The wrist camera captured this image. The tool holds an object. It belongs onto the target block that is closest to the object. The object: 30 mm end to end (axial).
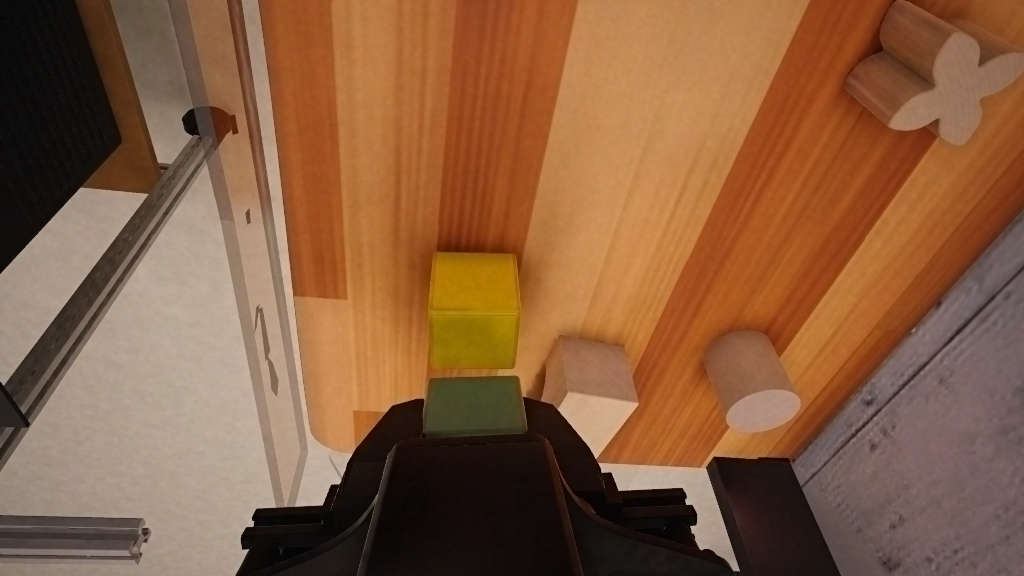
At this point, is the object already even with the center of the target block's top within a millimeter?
no
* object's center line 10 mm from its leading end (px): [474, 433]
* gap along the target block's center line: 18.1 mm
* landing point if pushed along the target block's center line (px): [474, 368]
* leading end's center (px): [474, 413]

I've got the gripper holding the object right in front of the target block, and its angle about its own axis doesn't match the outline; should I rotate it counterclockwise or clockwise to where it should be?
Rotate it 2° clockwise.

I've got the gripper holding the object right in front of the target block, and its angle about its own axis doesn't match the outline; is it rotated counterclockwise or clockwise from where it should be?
It's rotated 2° counterclockwise from where it should be.

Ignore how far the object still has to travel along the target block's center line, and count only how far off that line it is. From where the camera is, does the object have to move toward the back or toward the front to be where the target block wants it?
front
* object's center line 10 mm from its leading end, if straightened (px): [474, 441]
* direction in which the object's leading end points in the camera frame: [-0.07, -0.38, 0.92]
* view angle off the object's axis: 35 degrees

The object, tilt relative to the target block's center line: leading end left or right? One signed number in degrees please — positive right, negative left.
0
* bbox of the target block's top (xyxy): [427, 311, 521, 371]
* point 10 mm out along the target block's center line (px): [473, 367]
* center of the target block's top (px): [474, 342]

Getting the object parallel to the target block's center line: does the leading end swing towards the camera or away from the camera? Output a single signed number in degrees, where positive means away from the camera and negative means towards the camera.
-20

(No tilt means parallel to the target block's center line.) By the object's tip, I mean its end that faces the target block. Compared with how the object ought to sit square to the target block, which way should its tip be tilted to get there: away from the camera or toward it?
Toward it
